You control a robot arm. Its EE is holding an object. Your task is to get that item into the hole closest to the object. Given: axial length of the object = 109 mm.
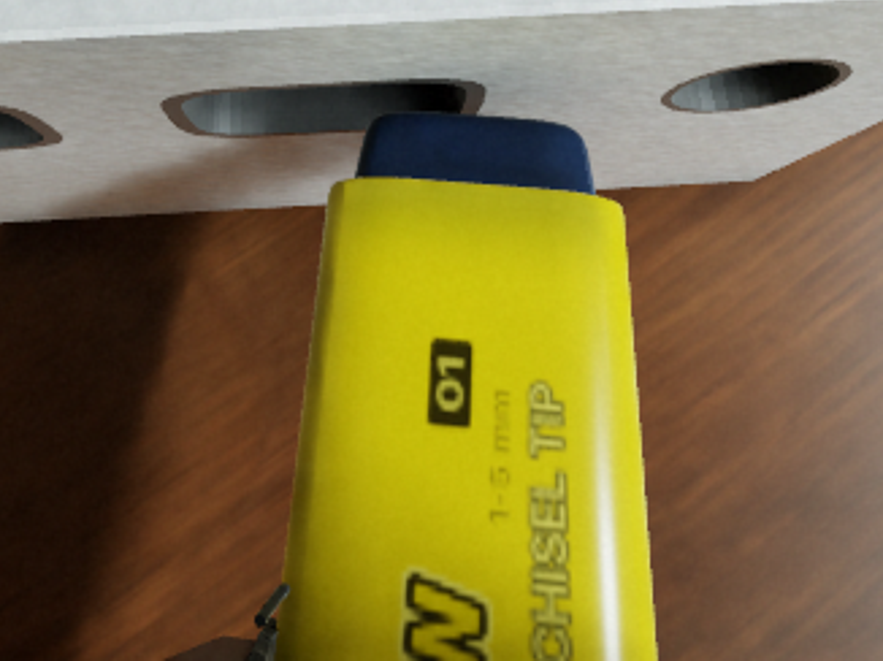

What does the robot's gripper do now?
Tilt the object's back end 8 degrees right and 9 degrees away from the camera, pivoting on its leading end. Move the object 13.1 mm left and 2.5 mm away from the camera. Then slide it straight in.
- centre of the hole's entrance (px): [326, 110]
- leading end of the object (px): [473, 131]
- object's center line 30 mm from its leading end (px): [463, 532]
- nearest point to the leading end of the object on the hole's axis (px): [328, 147]
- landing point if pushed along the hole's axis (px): [469, 93]
